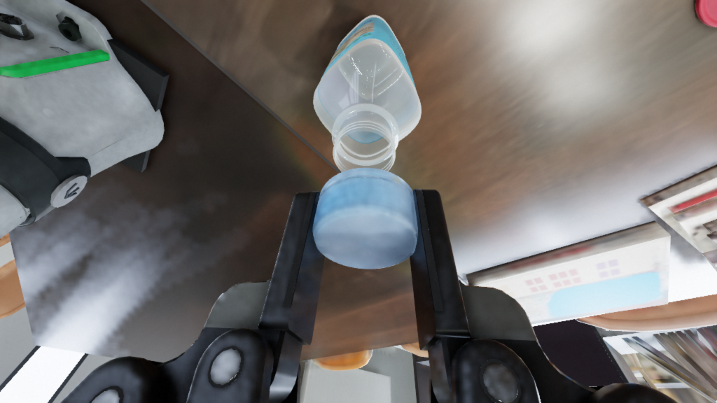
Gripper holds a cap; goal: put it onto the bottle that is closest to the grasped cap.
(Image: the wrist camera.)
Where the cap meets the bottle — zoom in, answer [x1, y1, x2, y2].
[250, 90, 470, 310]
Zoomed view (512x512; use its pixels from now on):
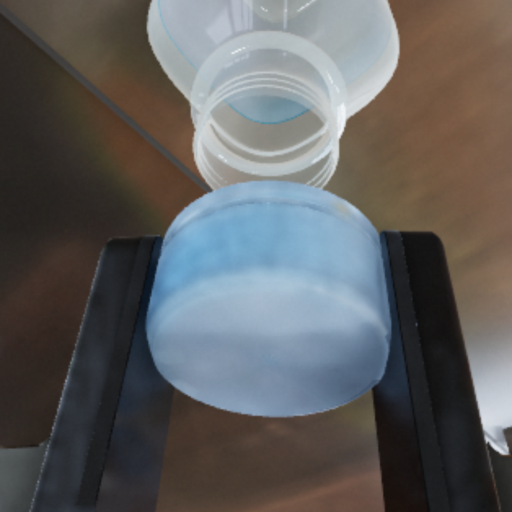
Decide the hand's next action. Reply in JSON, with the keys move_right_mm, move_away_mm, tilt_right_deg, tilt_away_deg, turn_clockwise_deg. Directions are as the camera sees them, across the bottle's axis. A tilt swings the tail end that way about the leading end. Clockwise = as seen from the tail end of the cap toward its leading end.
{"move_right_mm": -2.1, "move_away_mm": 2.6, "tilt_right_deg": 0, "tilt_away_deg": -1, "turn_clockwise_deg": 0}
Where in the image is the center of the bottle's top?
(265,156)
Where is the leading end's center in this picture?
(272,265)
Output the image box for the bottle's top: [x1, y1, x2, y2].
[193, 89, 338, 212]
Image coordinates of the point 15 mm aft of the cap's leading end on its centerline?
(267,356)
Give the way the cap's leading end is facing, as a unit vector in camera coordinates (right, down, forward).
[0.06, -0.72, 0.69]
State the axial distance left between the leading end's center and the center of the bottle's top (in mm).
30.3 mm
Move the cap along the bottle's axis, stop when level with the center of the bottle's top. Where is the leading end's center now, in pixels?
(277,145)
